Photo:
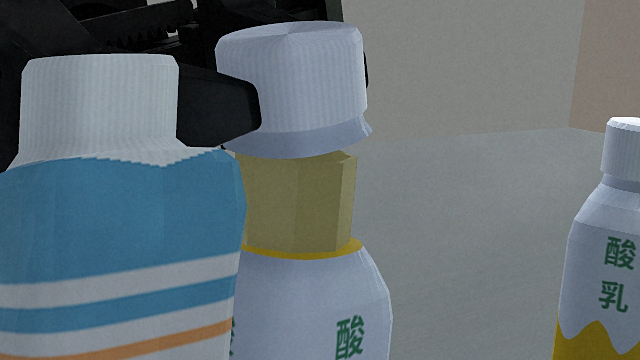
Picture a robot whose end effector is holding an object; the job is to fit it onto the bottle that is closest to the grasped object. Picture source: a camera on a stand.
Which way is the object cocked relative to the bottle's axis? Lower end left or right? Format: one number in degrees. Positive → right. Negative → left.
10
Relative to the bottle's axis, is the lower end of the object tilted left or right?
Right
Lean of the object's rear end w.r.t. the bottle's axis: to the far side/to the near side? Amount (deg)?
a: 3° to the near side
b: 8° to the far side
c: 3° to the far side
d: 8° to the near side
d
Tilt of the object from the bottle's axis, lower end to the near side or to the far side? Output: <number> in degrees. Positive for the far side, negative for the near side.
8
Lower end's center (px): (297, 135)
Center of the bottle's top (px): (296, 152)
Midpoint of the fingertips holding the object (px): (317, 89)
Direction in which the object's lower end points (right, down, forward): [0.09, 0.94, 0.32]
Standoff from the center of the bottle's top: 4.3 mm
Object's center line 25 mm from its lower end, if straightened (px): (305, 37)
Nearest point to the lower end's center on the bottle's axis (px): (298, 135)
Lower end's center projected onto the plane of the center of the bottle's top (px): (296, 152)
